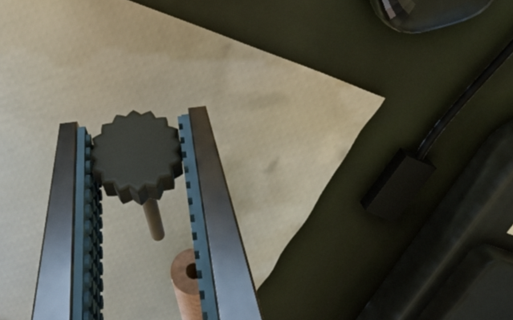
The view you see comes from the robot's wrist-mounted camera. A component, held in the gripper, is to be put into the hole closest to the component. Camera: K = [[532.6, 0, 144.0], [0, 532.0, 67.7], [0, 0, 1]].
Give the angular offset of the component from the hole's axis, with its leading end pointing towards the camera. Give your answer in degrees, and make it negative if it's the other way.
-3

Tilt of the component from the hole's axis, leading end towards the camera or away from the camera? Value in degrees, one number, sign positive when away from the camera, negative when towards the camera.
3

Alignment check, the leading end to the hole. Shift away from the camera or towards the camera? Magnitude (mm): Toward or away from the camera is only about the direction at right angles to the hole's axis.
Towards, 5.9 mm

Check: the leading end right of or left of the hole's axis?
Left

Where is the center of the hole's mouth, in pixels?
(193, 270)

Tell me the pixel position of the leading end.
(158, 234)

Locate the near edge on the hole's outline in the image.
(195, 278)

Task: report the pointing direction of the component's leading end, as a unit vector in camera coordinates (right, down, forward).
[0.12, 0.62, 0.78]

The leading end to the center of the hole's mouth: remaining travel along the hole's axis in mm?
24.4 mm

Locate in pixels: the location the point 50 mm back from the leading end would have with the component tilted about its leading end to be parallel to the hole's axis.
(137, 159)

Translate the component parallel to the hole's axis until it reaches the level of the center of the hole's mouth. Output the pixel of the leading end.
(165, 261)
